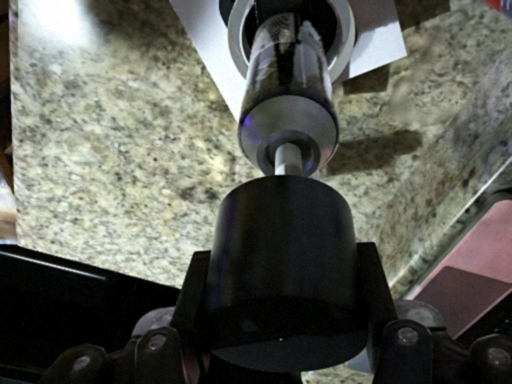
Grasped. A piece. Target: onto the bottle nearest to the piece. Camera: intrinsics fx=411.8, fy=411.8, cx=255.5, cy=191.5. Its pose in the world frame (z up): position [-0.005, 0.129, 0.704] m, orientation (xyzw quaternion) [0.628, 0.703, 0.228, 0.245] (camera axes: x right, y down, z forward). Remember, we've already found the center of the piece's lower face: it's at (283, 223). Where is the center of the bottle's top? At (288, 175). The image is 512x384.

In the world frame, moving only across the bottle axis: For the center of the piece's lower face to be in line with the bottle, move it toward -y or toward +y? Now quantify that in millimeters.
1.9 mm +y
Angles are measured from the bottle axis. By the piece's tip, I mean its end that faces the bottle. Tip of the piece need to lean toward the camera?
No
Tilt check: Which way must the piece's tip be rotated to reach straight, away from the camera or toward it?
The tip must be rotated 7° away from the camera.
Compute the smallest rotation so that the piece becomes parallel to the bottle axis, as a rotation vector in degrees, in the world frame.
[1, -7, 0]
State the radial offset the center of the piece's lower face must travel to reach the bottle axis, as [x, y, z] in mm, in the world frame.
[0.0, 1.9, 0.0]
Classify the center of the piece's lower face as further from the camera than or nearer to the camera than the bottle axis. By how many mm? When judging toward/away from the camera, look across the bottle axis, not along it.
0.3 mm nearer
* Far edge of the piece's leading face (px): (283, 262)
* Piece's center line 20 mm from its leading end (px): (283, 267)
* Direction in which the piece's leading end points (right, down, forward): [0.05, -0.71, 0.70]
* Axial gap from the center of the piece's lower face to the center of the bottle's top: 31.2 mm
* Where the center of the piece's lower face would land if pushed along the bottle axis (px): (284, 174)
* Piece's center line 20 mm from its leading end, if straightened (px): (283, 263)
